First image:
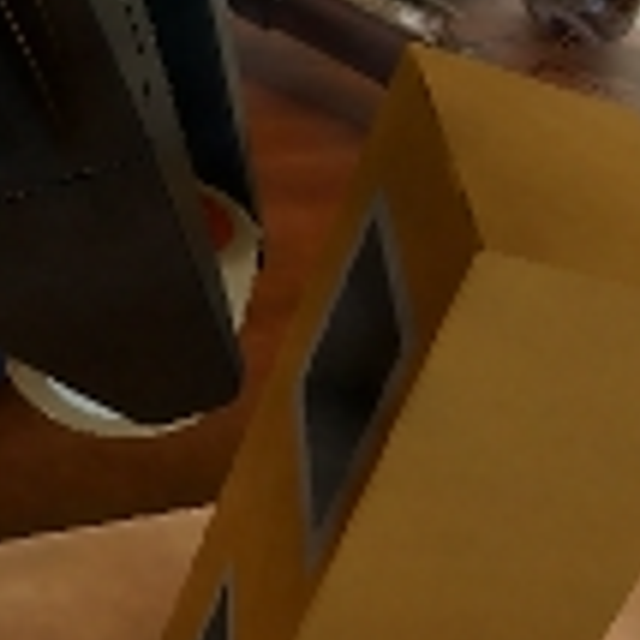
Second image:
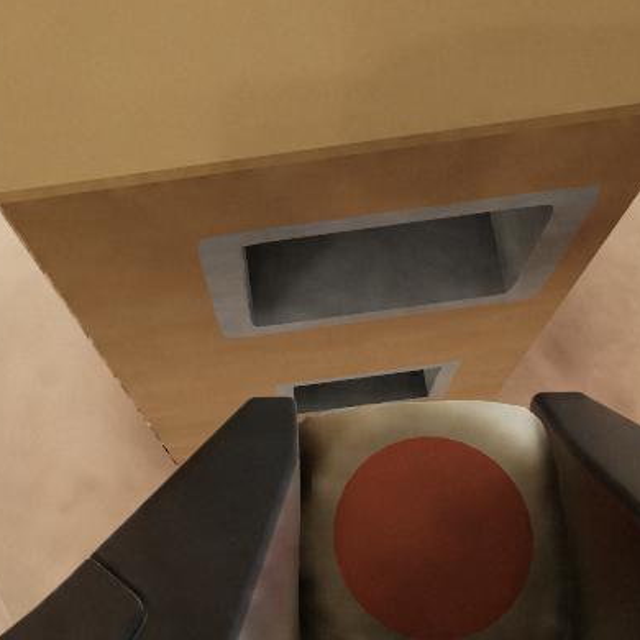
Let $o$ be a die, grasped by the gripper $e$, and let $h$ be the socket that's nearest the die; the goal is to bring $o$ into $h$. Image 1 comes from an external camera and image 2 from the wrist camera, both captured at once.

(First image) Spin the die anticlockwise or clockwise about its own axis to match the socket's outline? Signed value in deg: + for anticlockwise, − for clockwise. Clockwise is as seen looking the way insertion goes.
0
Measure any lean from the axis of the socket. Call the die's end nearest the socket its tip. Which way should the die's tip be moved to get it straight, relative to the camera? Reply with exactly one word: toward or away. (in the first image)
away
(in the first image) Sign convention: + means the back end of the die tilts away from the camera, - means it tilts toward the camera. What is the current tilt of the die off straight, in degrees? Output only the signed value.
+5
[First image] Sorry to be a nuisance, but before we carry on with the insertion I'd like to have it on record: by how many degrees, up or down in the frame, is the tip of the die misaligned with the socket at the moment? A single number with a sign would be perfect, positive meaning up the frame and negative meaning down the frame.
-2°
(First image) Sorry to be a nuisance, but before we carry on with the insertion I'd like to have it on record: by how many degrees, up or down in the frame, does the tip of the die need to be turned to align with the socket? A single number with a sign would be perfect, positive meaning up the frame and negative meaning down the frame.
+2°
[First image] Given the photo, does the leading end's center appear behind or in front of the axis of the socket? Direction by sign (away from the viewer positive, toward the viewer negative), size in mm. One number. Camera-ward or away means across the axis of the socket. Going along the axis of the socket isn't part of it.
-1
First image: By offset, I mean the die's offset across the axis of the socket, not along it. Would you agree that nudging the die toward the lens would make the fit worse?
Yes
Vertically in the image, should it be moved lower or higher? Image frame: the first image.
Lower
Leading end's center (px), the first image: (234, 320)
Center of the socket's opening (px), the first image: (346, 366)
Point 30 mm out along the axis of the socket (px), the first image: (79, 313)
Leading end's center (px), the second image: (410, 418)
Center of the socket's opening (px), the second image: (387, 272)
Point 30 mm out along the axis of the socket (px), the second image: (446, 610)
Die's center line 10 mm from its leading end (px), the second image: (420, 537)
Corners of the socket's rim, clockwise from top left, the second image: (236, 246), (559, 201), (509, 293), (251, 328)
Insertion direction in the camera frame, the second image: [-0.12, -0.94, 0.32]
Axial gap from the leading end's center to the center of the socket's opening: 14 mm
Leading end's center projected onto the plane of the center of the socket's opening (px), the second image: (384, 264)
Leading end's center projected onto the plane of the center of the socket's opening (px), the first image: (354, 345)
